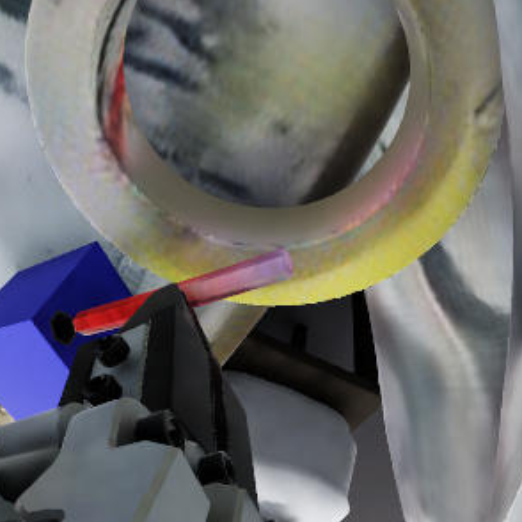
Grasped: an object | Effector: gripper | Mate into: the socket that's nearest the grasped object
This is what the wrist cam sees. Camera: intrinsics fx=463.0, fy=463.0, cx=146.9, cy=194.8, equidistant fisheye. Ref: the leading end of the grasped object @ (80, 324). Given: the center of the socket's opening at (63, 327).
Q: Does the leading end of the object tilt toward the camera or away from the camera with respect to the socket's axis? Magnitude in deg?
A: 0°

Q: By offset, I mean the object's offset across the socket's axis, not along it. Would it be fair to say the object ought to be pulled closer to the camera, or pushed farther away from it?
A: pulled

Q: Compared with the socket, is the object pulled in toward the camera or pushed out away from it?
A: Pushed out
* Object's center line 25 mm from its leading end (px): (150, 305)
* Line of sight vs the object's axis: 48°
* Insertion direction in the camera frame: [-0.80, 0.35, 0.48]
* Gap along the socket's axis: 4.5 mm
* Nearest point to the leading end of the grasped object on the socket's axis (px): (74, 325)
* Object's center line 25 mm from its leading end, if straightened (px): (151, 305)
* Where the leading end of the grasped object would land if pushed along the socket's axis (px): (69, 327)
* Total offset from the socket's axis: 2.4 mm
